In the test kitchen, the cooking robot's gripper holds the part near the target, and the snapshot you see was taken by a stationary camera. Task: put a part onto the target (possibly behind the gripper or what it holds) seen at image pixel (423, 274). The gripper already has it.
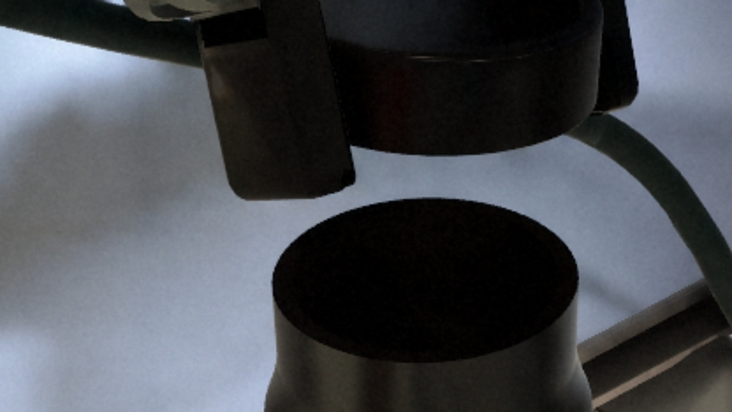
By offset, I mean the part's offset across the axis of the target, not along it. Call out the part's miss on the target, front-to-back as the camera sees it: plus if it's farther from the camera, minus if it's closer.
+32.4 mm

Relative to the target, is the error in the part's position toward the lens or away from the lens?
Away from the lens

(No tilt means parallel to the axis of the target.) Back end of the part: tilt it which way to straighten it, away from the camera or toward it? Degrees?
Toward the camera, 6°

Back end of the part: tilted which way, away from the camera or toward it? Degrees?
Away from the camera, 6°

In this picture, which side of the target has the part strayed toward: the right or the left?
It has strayed toward the right.

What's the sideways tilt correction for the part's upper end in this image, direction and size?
Left, 3°

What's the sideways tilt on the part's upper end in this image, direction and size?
Right, 3°

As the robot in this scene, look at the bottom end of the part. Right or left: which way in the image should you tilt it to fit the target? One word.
right
